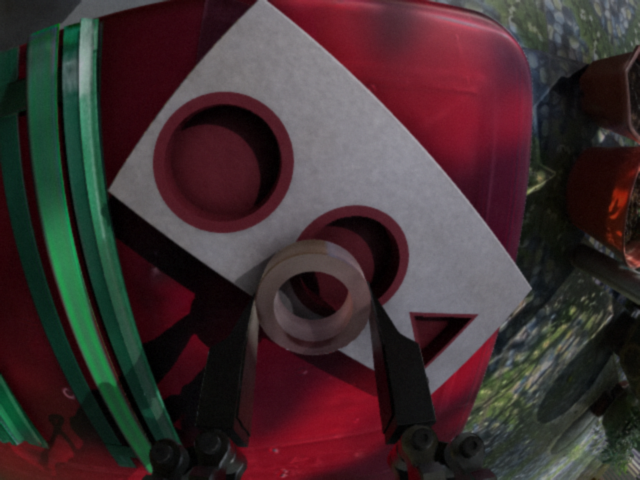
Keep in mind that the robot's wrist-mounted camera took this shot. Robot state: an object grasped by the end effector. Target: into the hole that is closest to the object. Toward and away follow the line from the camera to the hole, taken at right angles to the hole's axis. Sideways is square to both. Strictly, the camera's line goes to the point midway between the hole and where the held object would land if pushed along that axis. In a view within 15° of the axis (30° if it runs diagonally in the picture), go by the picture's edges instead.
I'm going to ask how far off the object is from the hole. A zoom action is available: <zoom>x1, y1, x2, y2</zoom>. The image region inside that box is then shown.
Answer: <zoom>190, 70, 530, 410</zoom>
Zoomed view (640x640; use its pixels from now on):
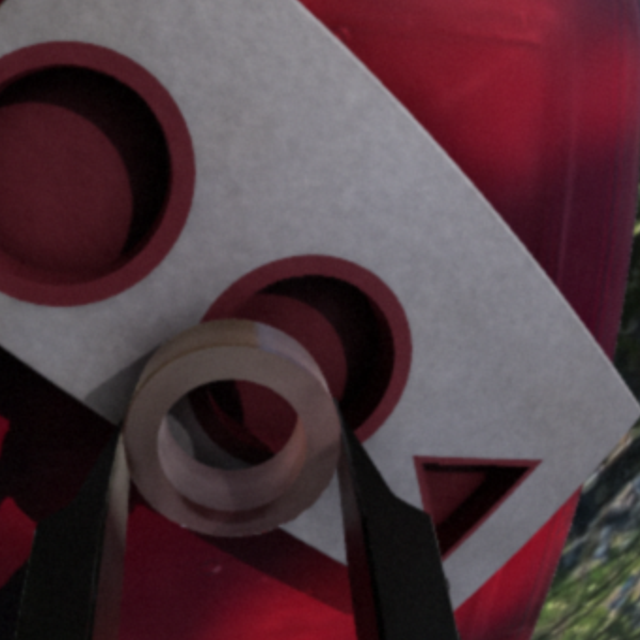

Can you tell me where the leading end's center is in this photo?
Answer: [231, 412]

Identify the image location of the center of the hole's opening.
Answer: [304, 370]

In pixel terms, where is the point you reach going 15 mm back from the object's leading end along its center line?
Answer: [231, 444]

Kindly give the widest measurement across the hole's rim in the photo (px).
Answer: 195 px

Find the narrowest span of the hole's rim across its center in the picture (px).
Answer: 170 px

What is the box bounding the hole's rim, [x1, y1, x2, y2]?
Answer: [207, 275, 394, 454]

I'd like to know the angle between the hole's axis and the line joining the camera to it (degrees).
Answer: 29 deg

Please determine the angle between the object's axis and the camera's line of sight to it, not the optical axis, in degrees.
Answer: 24 deg

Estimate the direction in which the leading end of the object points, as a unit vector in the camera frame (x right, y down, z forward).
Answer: [-0.02, -0.27, 0.96]

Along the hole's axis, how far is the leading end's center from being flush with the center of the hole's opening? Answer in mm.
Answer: 4.7 mm

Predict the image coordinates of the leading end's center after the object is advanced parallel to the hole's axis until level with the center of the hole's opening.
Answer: [228, 402]

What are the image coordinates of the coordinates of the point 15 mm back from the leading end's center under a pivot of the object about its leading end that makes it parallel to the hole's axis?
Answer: [244, 449]

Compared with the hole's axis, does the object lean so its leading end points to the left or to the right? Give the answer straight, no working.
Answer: right

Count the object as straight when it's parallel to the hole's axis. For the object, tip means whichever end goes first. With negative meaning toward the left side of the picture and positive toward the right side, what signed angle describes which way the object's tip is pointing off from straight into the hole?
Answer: +7°

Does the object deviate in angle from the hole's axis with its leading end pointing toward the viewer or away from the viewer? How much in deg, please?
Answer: away, 8 deg

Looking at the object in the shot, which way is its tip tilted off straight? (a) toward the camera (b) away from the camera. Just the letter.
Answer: b
